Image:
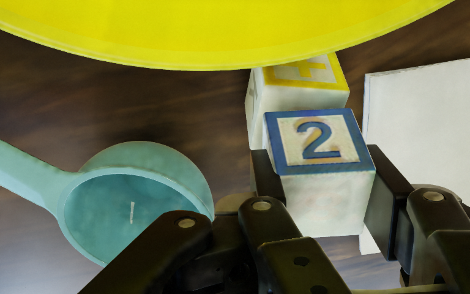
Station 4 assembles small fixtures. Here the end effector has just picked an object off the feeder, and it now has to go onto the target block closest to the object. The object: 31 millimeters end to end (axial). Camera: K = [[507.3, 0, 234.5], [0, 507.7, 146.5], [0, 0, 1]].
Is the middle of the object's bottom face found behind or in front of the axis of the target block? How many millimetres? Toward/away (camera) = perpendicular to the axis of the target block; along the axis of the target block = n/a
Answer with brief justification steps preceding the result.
Leading end at (304, 142), target block at (298, 122)
Gap along the axis ≈ 2.8 mm
Pushed straight on, it lands at (302, 136)
Its miss has a component of 14.9 px away from the viewer
Scale that way ≈ 2.12 px/mm
Offset = 14.9 / 2.12 = 7.0 mm
Final answer: 7.0 mm behind
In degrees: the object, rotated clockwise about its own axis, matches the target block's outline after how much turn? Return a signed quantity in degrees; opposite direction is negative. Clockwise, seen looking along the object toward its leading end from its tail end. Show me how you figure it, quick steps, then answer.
Across its leading end, its midline runs from (261, 144) to (346, 139)
Matched to the target block, that would run from (262, 139) to (344, 144)
So it's rolled about 9° anticlockwise
Final answer: 9
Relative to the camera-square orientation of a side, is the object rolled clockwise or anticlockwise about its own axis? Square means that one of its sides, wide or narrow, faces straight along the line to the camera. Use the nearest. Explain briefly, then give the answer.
Across its leading end, its midline runs from (261, 144) to (346, 139)
Square to the camera, that would run from (263, 152) to (346, 131)
So it's rolled about 14° clockwise
Final answer: Clockwise
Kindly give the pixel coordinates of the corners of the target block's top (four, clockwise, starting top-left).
(263, 84), (351, 91), (328, 156), (249, 151)
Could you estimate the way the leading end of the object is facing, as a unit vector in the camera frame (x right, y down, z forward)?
[-0.07, -0.67, 0.74]
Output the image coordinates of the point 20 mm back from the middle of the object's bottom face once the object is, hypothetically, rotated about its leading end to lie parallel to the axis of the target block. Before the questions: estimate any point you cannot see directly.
(314, 183)
